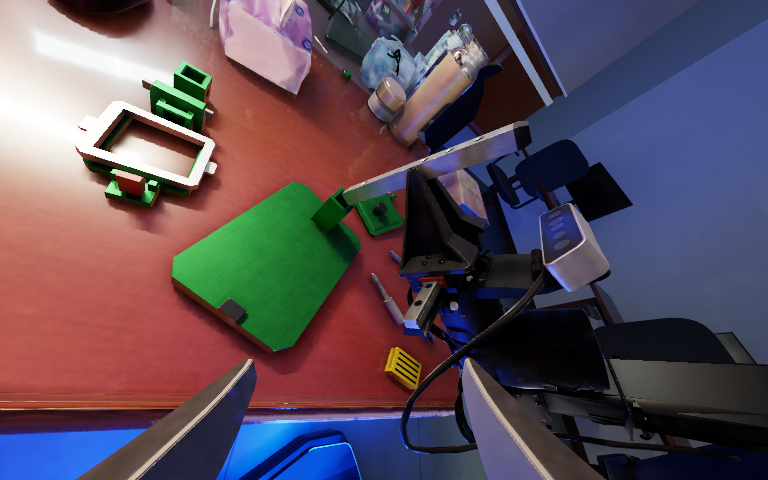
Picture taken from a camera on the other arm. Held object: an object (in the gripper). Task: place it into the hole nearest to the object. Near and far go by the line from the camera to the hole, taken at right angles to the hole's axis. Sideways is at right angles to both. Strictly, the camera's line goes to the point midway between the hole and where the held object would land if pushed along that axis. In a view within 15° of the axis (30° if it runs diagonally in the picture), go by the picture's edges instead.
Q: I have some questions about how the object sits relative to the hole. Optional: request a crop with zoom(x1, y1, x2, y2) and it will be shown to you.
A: zoom(300, 140, 400, 240)
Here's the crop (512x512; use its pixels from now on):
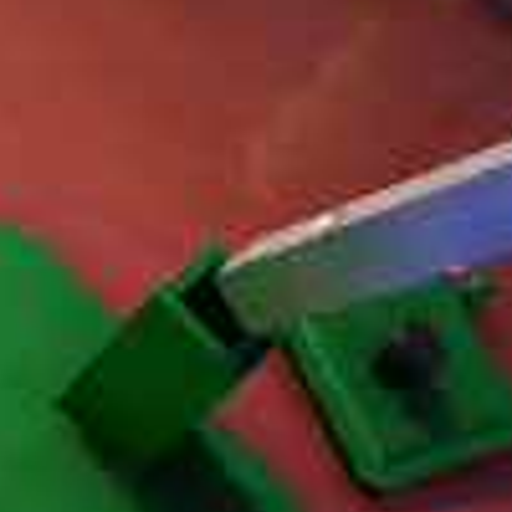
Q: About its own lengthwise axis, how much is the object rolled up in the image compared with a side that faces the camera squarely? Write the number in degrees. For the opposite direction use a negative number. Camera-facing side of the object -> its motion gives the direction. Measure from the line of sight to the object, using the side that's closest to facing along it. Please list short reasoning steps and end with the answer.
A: Across its leading end, its midline runs from (227, 262) to (261, 319)
Square to the camera, that would run from (232, 259) to (256, 322)
So it's rolled about 14° down in the image
Answer: -14
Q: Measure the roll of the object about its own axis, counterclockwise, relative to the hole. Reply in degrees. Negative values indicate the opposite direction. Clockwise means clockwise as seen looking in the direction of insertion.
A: -2
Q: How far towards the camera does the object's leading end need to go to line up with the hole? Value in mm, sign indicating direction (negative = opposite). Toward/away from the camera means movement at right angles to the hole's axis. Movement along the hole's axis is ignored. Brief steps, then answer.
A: Leading end at (244, 291), hole at (227, 308)
Gap along the axis ≈ 7.0 mm
Pushed straight in, it lands at (226, 309)
Its miss has a component of 2.1 px closer to the camera
Scale that way ≈ 3.33 px/mm
Offset = 2.1 / 3.33 = 0.6 mm
Answer: -0.6
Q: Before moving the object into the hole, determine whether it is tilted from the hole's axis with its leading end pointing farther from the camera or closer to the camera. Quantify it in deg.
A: 4 degrees farther
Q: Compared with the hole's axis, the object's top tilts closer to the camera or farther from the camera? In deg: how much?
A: 4 degrees closer
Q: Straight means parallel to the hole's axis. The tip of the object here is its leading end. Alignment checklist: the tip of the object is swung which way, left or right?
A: left
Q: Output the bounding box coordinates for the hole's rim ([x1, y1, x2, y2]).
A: [179, 262, 273, 355]
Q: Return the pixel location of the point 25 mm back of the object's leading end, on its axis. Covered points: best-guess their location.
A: (339, 257)
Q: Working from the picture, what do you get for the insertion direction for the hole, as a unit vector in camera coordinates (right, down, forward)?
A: [-0.63, 0.41, 0.65]
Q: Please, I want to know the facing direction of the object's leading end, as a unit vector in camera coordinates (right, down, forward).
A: [-0.79, 0.14, 0.60]
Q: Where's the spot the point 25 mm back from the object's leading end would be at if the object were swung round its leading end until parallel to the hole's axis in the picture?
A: (316, 218)
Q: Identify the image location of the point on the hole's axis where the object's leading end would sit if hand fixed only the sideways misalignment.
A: (246, 289)
